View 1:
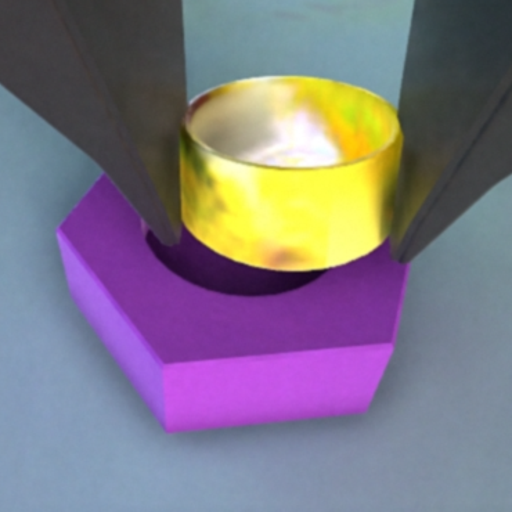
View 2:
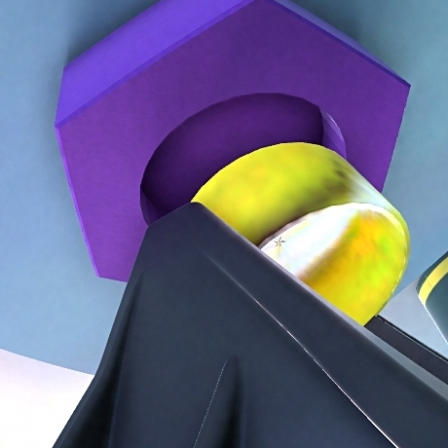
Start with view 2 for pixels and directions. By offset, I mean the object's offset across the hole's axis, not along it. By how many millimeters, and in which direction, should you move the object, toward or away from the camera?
8 mm toward the camera

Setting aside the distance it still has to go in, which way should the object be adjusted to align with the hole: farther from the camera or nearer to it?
Nearer

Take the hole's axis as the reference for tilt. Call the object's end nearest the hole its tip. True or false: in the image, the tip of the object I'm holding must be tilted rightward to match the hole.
True

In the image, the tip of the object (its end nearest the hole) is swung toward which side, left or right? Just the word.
left

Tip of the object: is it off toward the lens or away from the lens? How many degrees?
Away from the lens, 7.2°
